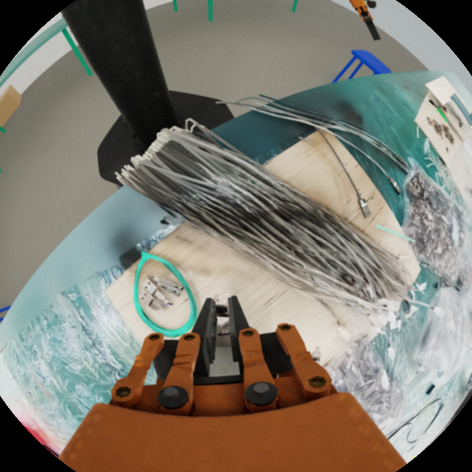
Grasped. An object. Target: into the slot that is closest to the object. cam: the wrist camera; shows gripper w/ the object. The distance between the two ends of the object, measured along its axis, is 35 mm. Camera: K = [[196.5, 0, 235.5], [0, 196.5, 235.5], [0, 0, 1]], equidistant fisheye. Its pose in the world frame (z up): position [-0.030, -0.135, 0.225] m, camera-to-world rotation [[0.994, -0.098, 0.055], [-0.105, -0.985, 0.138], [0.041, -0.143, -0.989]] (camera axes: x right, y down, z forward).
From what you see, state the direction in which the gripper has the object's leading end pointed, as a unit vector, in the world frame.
[0.00, -0.99, 0.12]
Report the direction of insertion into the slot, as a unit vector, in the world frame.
[0.00, -1.00, 0.00]
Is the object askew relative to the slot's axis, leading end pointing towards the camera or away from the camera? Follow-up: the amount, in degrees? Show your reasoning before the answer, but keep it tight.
If it were straight, the object would be seen about 70° from end-on
It's seen about 77° from end-on
Its rear end leans 77 - 70 = 7° away from the camera, so its leading end points towards the camera
So: towards, 7°
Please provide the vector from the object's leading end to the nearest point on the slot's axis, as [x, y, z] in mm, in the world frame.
[-0.7, 0.0, -3.9]
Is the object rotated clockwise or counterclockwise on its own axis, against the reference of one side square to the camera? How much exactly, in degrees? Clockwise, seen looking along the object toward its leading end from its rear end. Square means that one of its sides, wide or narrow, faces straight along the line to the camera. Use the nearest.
Can't tell exactly from this view: probably between 32° clockwise and 1° counterclockwise. A closer look or another angle would help.
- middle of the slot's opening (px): [225, 334]
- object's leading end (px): [225, 333]
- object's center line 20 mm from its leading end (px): [222, 311]
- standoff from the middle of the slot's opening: 1.9 mm
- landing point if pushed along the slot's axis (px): [225, 335]
